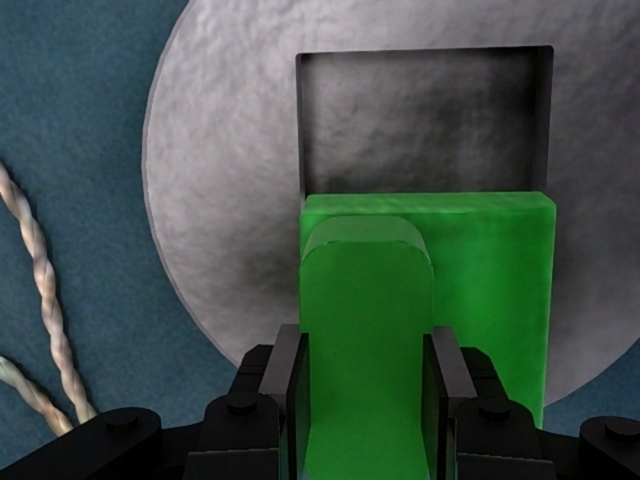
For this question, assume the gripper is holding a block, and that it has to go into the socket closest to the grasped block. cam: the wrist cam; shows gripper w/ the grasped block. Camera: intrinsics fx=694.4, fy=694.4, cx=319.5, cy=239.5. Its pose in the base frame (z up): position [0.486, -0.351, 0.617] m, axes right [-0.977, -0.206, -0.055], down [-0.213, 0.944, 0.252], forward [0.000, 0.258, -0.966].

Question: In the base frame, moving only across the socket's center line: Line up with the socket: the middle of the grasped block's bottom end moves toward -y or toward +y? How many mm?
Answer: -y, 34.6 mm
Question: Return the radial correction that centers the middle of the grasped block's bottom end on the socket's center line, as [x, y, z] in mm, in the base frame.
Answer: [8.4, -34.6, 0.0]
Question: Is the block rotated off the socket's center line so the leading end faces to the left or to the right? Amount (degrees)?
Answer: 0°
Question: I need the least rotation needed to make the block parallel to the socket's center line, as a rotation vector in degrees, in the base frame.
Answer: [0, 0, 0]
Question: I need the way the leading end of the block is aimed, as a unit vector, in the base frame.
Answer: [0.00, 0.00, -1.00]
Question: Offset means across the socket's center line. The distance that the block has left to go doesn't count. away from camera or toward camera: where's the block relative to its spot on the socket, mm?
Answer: away from camera, 33.8 mm
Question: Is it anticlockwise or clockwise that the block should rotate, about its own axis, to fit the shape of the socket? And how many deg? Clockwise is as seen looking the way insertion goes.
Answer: 0°
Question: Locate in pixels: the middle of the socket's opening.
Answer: (421, 180)
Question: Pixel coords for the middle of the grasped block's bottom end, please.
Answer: (421, 305)
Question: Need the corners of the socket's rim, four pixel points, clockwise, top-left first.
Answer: (295, 52), (554, 45), (539, 299), (303, 300)
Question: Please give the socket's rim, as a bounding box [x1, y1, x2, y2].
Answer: [295, 45, 554, 300]
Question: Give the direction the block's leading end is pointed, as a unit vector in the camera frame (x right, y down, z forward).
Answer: [0.06, -0.25, 0.97]
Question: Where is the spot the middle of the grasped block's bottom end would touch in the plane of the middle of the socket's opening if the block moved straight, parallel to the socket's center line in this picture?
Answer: (420, 303)
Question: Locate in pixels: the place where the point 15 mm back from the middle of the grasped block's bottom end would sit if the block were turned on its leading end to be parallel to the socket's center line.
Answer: (426, 325)
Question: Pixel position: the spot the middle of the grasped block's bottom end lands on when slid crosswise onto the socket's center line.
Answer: (422, 181)
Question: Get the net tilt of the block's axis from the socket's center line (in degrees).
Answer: 0°
